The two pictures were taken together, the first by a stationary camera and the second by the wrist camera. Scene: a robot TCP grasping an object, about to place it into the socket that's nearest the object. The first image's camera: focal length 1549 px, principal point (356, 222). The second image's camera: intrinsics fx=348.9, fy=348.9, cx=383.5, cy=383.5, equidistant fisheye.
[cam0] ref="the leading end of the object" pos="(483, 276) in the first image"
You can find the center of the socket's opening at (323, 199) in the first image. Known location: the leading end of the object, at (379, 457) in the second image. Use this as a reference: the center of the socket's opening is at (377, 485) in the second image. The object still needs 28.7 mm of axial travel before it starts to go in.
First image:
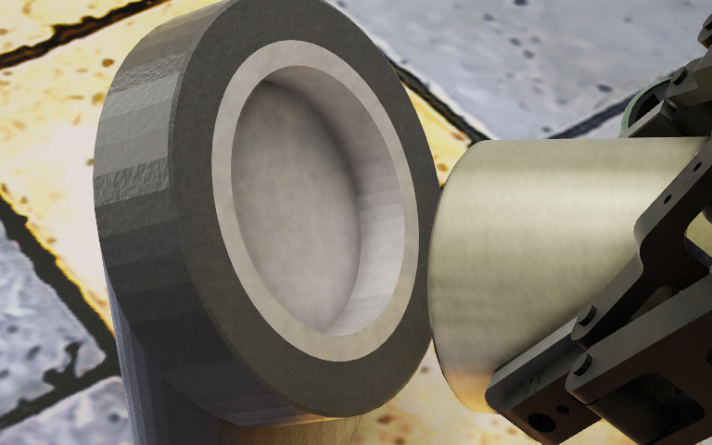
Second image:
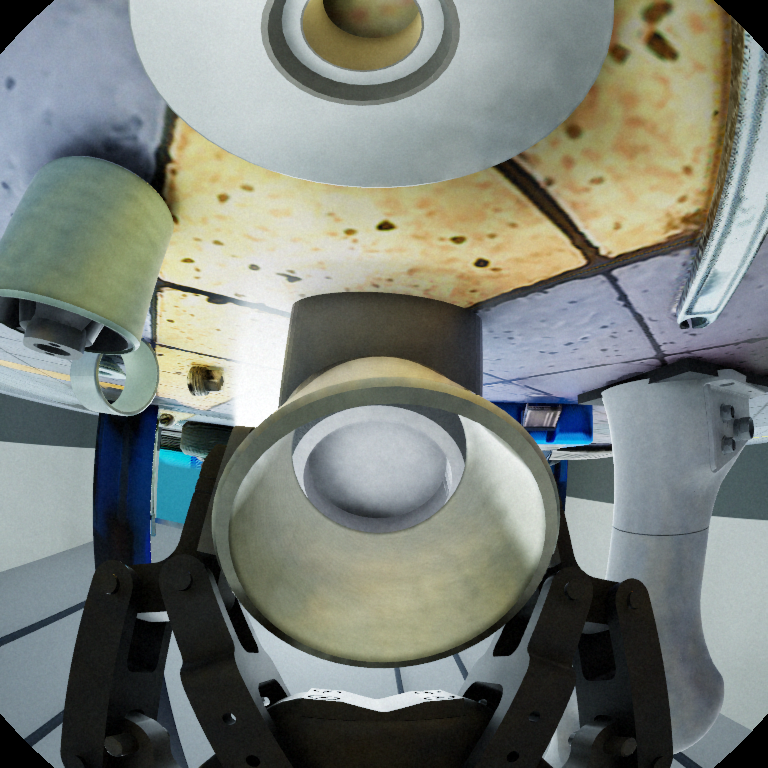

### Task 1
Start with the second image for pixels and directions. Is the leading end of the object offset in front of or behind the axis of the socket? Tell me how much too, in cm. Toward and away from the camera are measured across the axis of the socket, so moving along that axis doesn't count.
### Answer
in front, 3.50 cm
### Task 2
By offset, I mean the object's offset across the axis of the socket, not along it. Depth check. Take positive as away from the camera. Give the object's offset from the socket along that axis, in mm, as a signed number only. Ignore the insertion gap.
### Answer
-35.0
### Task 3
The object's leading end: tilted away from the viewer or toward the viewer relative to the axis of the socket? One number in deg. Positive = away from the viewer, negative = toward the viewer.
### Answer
+14
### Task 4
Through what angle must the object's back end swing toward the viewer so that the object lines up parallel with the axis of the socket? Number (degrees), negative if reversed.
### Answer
-14
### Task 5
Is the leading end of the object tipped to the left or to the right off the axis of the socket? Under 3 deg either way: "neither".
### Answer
neither
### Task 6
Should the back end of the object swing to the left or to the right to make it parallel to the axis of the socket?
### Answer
left
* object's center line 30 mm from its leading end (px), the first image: (596, 279)
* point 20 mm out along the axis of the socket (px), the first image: (386, 184)
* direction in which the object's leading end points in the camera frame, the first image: [-0.88, -0.01, 0.48]
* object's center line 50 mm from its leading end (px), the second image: (387, 535)
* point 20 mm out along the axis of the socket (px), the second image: (377, 514)
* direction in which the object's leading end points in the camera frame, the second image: [-0.04, -0.13, 0.99]
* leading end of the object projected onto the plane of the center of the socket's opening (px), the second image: (380, 419)
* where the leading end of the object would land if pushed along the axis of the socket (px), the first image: (393, 293)
